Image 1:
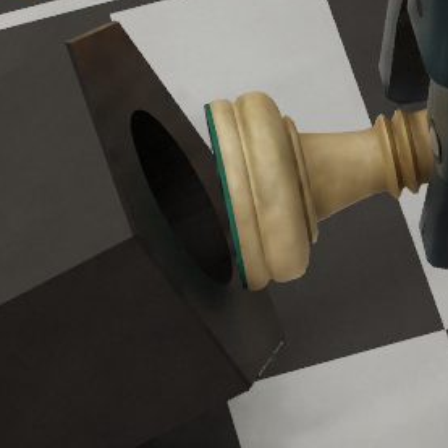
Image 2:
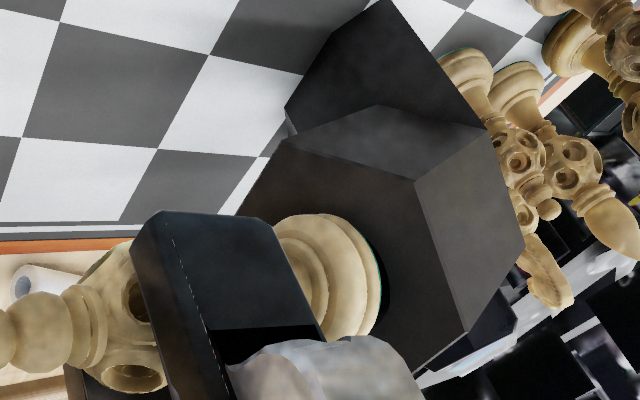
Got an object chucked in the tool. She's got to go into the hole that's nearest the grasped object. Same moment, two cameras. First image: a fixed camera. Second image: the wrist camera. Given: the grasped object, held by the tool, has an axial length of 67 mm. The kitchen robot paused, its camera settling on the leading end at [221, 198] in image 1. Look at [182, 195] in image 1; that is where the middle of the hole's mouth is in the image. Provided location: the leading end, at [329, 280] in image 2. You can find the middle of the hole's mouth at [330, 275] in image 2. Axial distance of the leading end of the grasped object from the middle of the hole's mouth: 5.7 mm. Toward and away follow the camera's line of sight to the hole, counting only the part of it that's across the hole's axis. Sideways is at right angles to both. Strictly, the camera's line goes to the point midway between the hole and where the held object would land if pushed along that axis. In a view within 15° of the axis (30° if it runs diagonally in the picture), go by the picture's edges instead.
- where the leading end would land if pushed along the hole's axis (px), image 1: [187, 216]
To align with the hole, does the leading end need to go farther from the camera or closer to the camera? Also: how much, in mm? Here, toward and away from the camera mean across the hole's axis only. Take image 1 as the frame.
farther, 3 mm
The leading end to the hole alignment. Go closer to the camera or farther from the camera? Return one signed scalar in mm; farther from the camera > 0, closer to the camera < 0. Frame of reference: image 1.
3
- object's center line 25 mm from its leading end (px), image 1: [391, 159]
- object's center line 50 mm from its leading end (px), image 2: [93, 319]
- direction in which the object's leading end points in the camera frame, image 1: [-0.97, 0.23, 0.00]
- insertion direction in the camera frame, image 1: [-0.86, 0.46, 0.21]
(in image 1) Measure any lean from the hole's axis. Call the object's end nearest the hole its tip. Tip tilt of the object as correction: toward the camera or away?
As correction, the tip should be tilted 13° away from the camera.
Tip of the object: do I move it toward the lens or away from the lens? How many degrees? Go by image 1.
Away from the lens, 13°
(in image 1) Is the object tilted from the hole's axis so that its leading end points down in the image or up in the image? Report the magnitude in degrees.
up, 14°
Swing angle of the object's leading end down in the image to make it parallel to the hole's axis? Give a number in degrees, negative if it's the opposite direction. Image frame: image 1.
14
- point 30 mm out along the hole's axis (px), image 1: [363, 101]
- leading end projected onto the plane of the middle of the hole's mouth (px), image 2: [343, 269]
